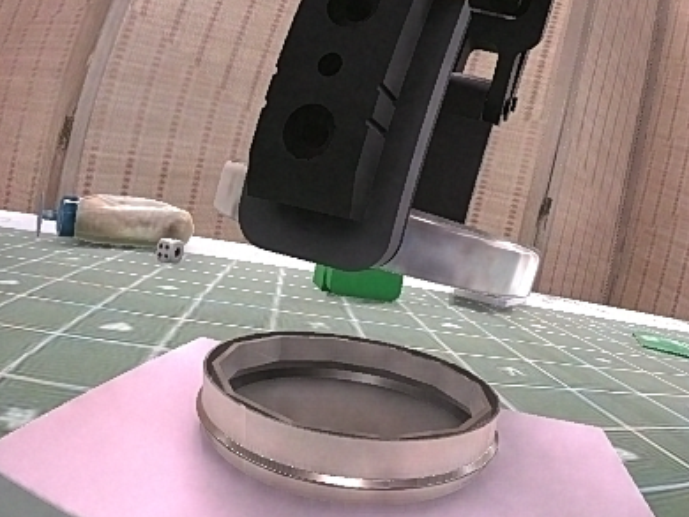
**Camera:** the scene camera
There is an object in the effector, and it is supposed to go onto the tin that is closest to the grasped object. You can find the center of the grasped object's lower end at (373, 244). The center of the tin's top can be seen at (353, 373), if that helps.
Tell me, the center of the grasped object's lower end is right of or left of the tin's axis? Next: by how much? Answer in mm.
0.4 mm left
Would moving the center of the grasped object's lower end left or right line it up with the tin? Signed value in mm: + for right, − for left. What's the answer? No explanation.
0.4
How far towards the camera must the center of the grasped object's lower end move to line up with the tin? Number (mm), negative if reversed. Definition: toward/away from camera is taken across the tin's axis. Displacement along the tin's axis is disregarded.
0.5
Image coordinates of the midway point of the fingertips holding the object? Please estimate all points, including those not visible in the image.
(383, 246)
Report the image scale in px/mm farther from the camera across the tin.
1.5
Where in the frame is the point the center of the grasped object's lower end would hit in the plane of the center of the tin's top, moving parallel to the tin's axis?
(351, 372)
